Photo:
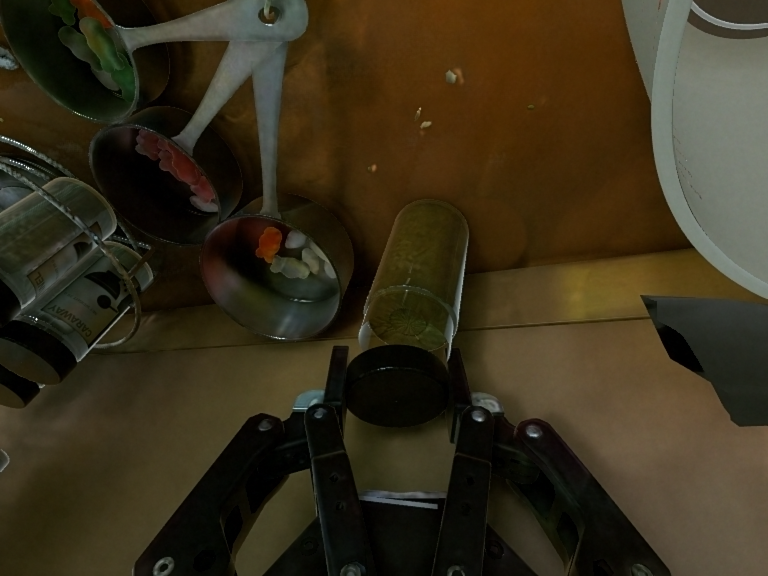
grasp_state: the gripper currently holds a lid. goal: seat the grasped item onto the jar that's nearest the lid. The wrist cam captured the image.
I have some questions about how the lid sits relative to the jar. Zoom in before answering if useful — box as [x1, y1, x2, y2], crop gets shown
[290, 290, 470, 470]
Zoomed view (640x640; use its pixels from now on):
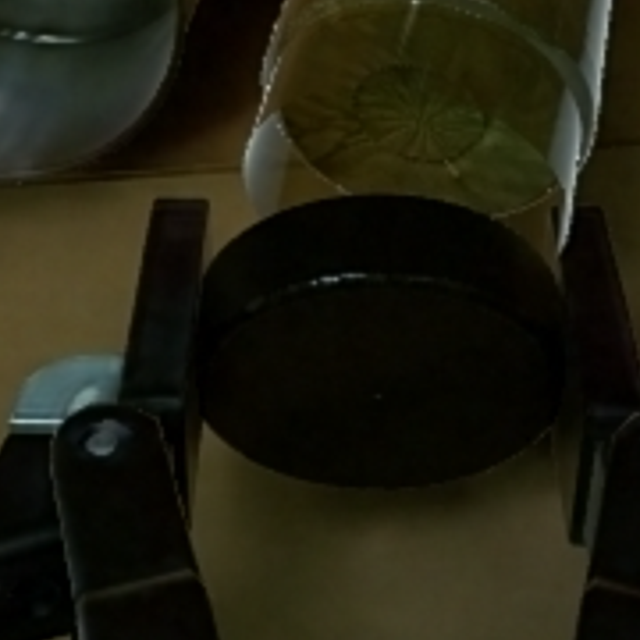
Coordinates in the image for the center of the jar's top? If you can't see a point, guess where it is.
[421, 123]
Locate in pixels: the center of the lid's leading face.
[378, 309]
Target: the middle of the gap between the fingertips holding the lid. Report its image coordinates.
[377, 252]
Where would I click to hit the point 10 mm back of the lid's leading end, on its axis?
[378, 378]
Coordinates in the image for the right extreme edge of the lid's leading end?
[555, 323]
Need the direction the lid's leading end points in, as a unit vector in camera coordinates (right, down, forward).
[0.01, -0.67, 0.74]
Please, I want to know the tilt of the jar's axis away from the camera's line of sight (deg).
48°
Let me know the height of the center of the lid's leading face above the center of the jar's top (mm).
19.1 mm
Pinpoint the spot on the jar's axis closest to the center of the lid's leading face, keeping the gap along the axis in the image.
[393, 241]
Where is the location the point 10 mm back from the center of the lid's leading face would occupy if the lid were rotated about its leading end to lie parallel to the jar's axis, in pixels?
[361, 377]
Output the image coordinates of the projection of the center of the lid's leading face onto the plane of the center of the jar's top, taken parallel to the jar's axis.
[405, 192]
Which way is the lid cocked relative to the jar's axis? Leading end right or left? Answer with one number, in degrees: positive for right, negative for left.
-12
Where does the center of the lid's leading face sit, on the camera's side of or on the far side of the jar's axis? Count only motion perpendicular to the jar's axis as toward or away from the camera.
Far side
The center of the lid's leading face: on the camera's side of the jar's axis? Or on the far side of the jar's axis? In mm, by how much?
Far side, 14.2 mm
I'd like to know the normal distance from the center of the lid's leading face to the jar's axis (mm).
14.2 mm
